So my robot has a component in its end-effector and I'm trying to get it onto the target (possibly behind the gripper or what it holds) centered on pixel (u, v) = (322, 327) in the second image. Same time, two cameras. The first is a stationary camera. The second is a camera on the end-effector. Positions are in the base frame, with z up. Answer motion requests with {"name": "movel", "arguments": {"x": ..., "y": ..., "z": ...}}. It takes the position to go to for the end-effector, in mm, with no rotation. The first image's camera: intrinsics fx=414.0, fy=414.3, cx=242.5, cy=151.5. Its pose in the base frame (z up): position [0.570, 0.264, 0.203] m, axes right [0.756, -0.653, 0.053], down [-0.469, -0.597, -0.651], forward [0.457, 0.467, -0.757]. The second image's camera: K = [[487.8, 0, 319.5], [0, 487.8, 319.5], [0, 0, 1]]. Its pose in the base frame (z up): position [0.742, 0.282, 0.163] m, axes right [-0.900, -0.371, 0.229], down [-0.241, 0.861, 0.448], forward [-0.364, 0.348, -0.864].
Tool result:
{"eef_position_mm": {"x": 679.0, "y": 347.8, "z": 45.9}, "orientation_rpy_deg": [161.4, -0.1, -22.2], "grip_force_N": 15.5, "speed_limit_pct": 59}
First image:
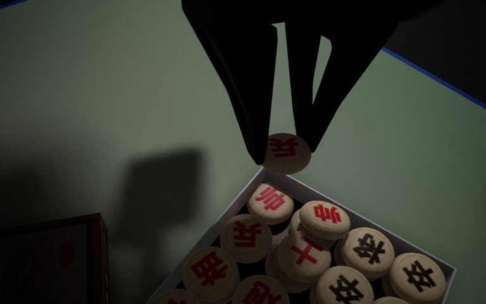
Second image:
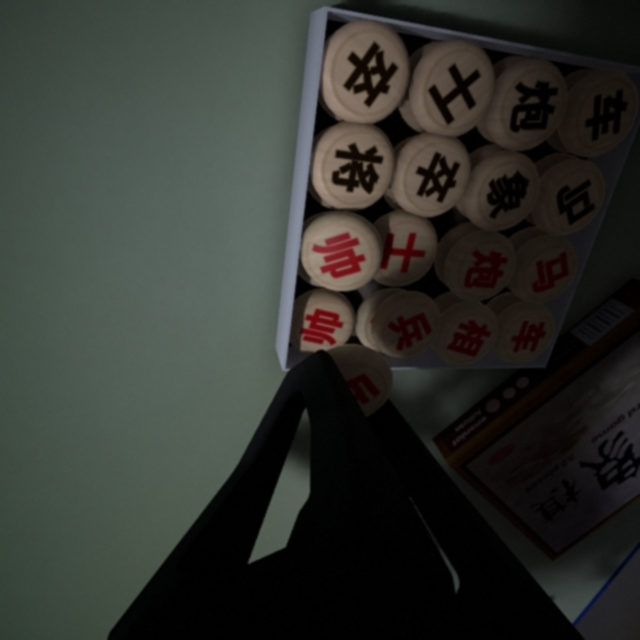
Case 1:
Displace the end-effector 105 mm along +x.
{"name": "movel", "arguments": {"x": 784.0, "y": 347.8, "z": 45.9}}
